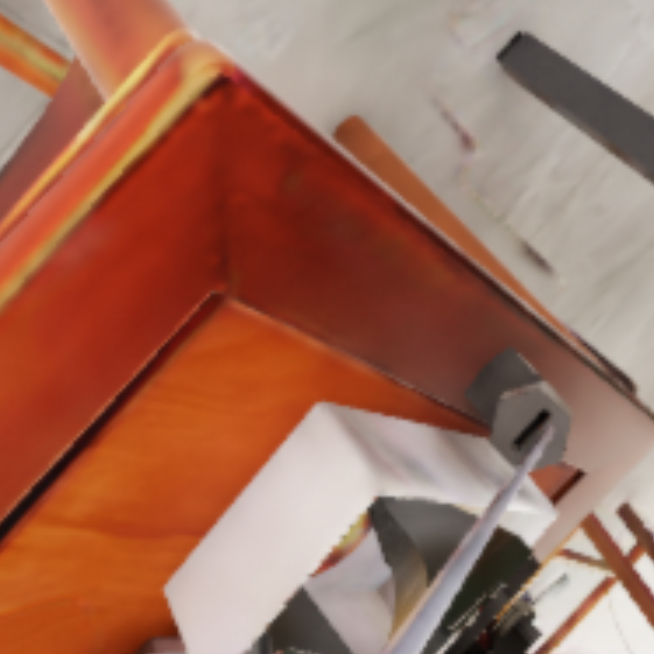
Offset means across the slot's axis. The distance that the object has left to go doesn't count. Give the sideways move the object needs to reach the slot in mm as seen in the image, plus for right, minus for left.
-2.7 mm

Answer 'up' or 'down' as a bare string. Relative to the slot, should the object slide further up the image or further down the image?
up

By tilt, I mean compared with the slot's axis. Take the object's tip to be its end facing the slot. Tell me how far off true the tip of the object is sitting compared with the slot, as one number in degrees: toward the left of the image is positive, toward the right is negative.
-3°

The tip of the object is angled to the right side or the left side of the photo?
It is angled to the right side.

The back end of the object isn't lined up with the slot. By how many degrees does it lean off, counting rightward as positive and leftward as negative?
-3°

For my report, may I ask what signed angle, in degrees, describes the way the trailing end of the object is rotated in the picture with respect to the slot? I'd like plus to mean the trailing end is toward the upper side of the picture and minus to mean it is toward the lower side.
+2°

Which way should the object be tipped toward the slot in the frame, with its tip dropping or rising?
rising

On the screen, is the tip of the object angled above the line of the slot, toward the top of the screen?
No
